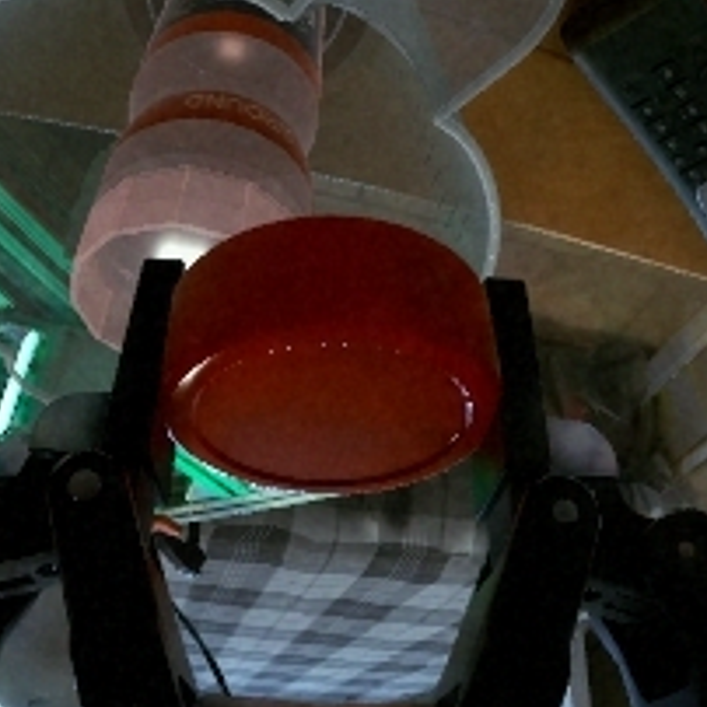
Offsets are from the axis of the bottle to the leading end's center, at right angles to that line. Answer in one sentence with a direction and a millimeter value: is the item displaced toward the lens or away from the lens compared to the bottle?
It is displaced 17.7 mm toward the lens.
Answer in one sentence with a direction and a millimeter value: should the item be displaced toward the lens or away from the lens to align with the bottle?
It should be displaced 17.7 mm away from the lens.
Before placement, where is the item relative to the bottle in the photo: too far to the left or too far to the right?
It's too far to the right.
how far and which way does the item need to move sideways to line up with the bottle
26.9 mm left
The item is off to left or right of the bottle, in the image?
Right
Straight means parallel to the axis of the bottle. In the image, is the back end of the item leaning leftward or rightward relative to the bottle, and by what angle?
Rightward, 2°
